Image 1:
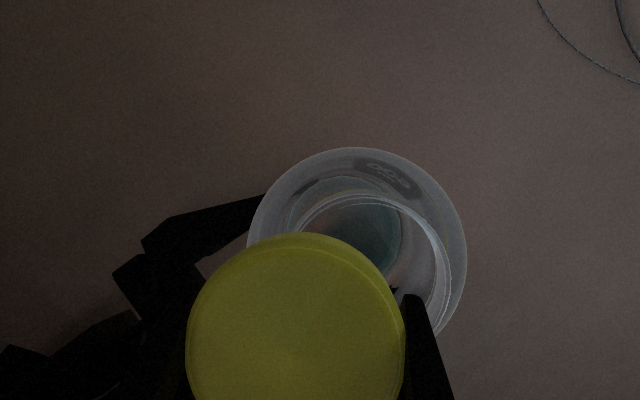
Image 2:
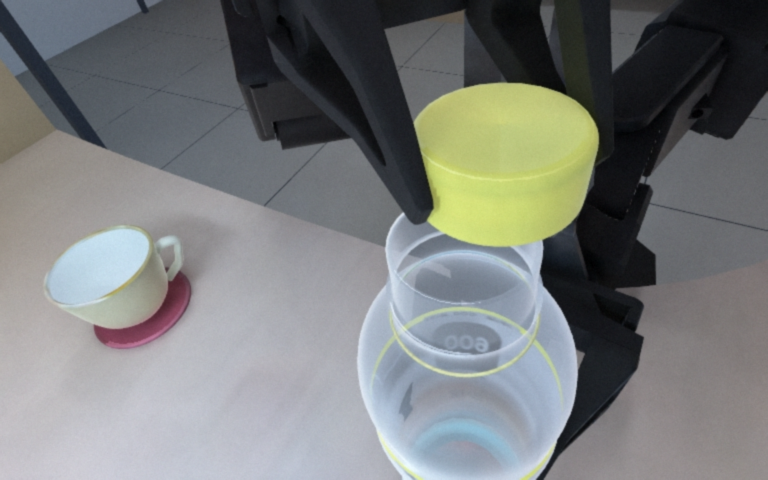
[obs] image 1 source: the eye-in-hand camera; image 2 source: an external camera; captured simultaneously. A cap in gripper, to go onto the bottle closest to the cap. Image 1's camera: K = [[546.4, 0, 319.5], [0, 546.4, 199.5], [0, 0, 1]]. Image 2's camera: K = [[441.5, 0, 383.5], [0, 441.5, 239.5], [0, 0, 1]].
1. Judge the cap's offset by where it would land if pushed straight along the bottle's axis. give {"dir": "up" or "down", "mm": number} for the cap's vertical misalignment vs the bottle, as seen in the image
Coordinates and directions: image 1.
{"dir": "down", "mm": 10}

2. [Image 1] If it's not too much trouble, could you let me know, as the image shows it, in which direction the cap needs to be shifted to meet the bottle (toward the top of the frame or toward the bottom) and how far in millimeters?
Toward the top of the frame, 10 mm

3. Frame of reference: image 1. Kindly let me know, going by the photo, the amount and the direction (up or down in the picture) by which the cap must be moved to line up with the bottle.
Up, 10 mm

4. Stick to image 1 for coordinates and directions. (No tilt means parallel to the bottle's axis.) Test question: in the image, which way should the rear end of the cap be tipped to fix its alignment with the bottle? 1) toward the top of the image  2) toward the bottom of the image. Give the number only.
1

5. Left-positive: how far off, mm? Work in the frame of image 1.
14 mm
